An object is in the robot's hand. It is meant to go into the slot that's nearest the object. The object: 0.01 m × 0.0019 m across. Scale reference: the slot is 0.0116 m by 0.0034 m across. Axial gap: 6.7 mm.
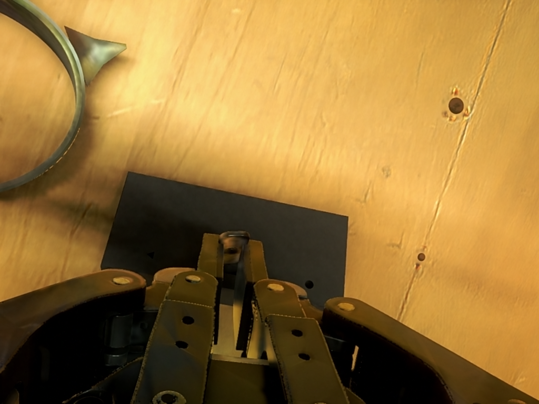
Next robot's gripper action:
Roll the object 13 degrees clockwise, as seen from its back end. Move the object 3 mm right. Then push it straight in.
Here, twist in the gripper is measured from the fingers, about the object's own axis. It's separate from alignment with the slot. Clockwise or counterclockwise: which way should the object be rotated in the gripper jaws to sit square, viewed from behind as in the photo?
Clockwise
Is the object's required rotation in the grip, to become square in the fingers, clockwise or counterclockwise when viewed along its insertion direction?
Clockwise
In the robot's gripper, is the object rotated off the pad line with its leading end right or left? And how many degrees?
left, 1 degree
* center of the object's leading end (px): [226, 261]
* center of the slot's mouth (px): [231, 269]
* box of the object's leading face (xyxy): [215, 258, 238, 264]
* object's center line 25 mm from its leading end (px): [235, 234]
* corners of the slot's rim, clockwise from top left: [217, 262], [247, 268], [246, 277], [215, 271]
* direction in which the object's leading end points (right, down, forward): [-0.19, 0.45, 0.87]
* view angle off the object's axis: 21 degrees
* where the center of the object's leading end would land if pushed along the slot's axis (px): [224, 267]
